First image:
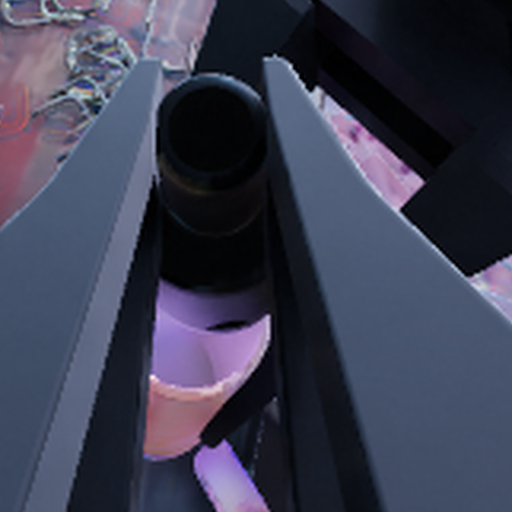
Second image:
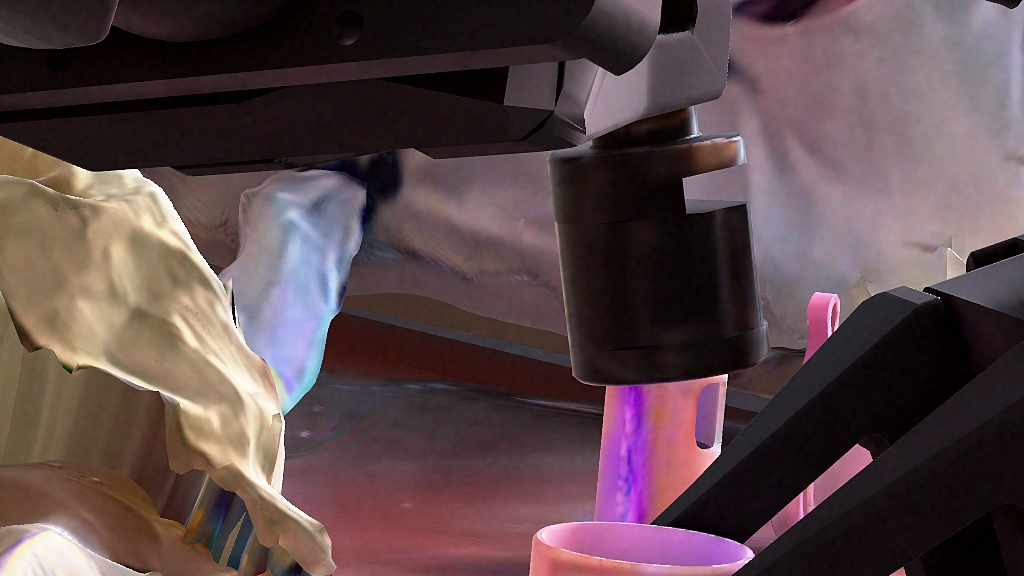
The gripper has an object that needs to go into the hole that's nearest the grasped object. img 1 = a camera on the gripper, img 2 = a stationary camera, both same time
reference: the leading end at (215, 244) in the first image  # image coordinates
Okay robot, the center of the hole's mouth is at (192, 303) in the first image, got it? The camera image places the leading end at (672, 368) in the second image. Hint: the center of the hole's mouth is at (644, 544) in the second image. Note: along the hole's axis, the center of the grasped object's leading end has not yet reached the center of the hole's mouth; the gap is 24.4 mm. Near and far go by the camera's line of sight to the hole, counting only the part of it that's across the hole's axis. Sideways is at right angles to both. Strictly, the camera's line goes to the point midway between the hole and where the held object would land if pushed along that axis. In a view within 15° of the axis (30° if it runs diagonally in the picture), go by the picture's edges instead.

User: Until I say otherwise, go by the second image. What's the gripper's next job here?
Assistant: Tilt the object's tail end 11.8 degrees right, pivoting on its leading end. Shift the object 1.5 mm left and 1.4 mm closer to the camera. Then slide it straight in.
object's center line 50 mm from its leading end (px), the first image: (211, 136)
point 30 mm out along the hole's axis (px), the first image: (217, 243)
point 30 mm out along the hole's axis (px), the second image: (664, 328)
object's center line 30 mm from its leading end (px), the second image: (646, 152)
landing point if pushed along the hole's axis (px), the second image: (655, 543)
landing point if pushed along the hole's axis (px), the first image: (195, 292)
